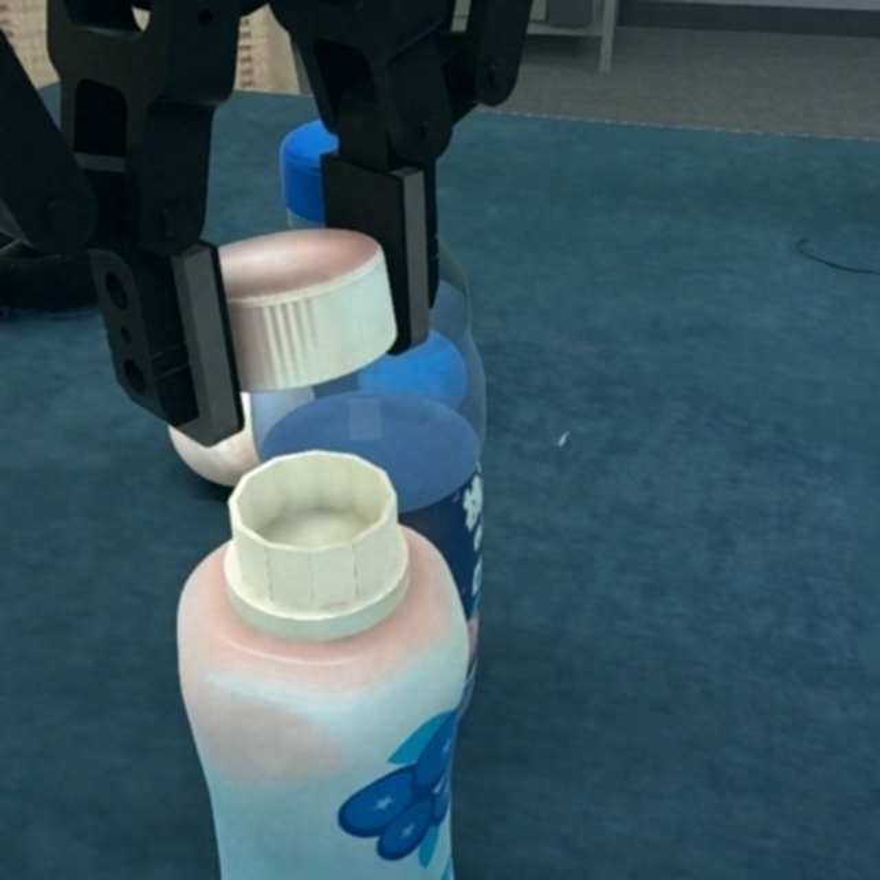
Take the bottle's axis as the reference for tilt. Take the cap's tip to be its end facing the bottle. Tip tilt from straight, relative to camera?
10° toward the camera.

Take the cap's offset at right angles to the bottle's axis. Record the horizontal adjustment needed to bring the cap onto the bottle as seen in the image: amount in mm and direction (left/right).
2 mm right

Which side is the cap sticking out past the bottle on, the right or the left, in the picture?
left

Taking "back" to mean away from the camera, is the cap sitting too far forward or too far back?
too far back

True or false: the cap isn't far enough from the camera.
False

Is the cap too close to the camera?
No.

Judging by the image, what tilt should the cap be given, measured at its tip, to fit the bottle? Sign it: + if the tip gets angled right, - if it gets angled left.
-6°

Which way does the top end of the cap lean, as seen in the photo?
Left
